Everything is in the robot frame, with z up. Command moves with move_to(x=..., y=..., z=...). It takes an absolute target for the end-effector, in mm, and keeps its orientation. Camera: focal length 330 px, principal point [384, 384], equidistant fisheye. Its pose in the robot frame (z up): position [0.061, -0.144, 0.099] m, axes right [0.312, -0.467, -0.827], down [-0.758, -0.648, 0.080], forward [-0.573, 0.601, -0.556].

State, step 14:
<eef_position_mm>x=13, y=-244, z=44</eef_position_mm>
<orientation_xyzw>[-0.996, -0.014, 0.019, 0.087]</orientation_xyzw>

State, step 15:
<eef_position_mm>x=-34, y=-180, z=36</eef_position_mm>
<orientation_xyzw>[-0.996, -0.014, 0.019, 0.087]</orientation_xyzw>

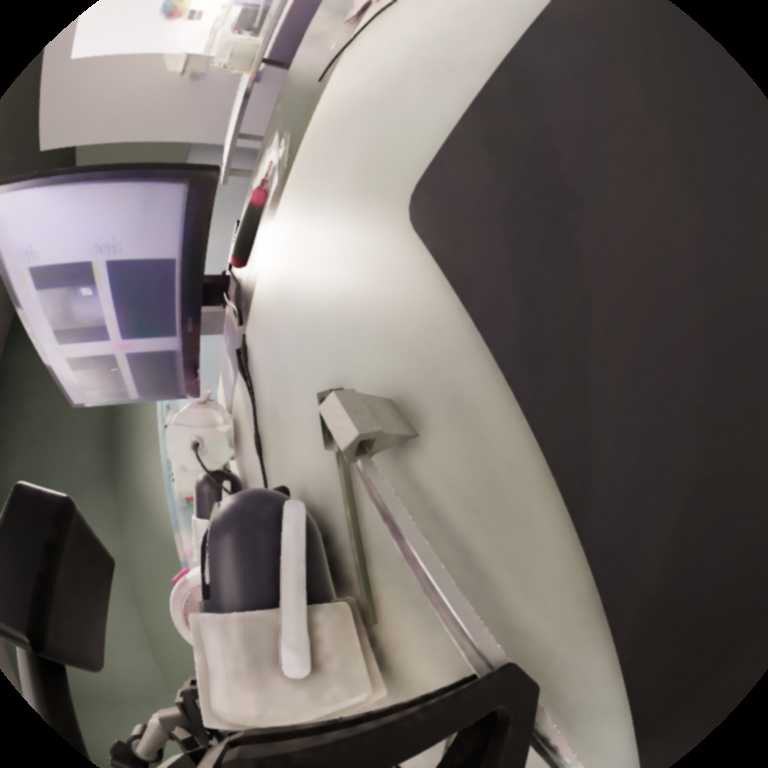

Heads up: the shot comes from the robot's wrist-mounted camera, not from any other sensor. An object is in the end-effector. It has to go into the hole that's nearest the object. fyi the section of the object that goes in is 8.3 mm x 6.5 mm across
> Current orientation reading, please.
[-0.996, -0.014, 0.019, 0.087]
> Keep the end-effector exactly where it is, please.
move_to(x=-34, y=-180, z=36)
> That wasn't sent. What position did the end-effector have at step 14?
x=13, y=-244, z=44
